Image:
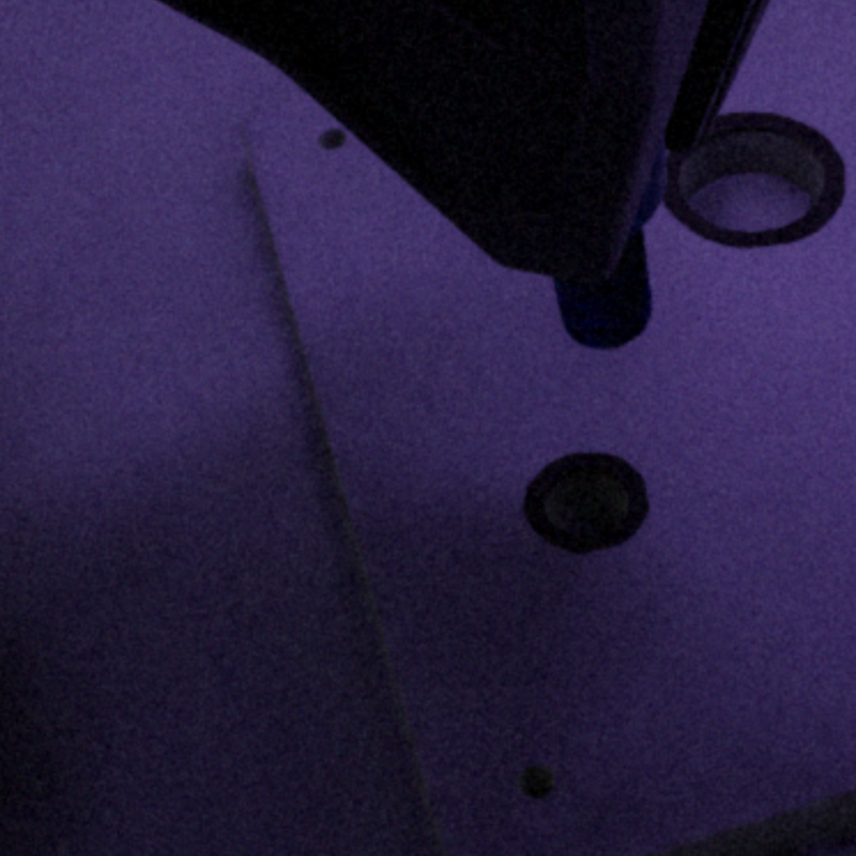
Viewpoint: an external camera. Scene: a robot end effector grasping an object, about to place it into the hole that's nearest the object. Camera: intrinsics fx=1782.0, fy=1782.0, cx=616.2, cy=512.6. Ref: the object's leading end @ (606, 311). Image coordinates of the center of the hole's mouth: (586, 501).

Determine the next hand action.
Swing the object's tail end 2° right and 9° to the far side, pivoting on its bottom. Shift the object 3.7 mm left and 1.0 mm to the near side. Then slide it straight in.
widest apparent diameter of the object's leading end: 93 px
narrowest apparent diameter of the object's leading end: 78 px
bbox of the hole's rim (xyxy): [544, 466, 628, 536]
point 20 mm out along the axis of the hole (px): (573, 383)
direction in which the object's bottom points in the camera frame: [0.08, 0.41, 0.91]
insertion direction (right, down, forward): [0.05, 0.55, 0.83]
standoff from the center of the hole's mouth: 28.7 mm
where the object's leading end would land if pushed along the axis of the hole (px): (621, 489)
